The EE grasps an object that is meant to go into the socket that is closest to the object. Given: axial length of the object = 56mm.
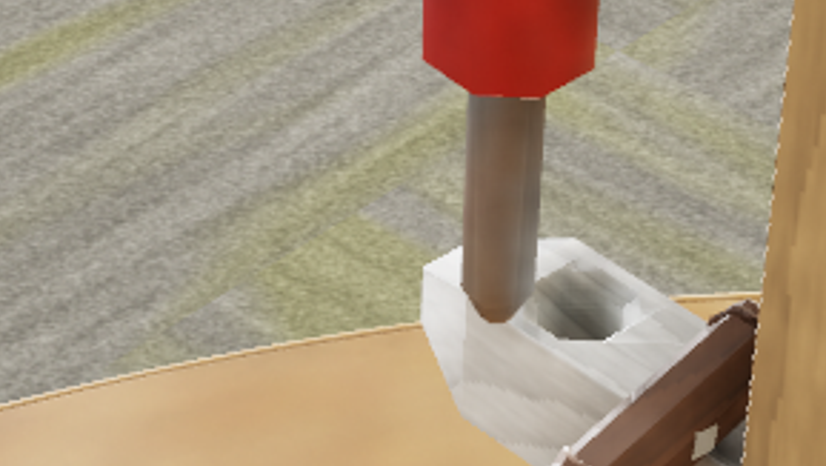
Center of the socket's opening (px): (581, 305)
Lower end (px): (496, 315)
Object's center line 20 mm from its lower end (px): (505, 121)
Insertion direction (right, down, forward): [-0.08, 0.78, 0.62]
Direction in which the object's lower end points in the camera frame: [-0.08, 0.73, 0.68]
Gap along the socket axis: 2 mm
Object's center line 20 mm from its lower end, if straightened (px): (506, 110)
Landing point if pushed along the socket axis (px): (495, 333)
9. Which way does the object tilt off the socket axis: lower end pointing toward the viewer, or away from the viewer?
Away
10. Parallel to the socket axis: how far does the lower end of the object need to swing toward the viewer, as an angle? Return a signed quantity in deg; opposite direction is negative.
4.3
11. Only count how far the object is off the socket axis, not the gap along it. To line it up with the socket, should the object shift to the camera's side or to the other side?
the other side
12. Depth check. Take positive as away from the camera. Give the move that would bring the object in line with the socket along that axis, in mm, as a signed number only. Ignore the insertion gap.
+5
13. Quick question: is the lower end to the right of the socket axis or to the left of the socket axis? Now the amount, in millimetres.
7 mm left
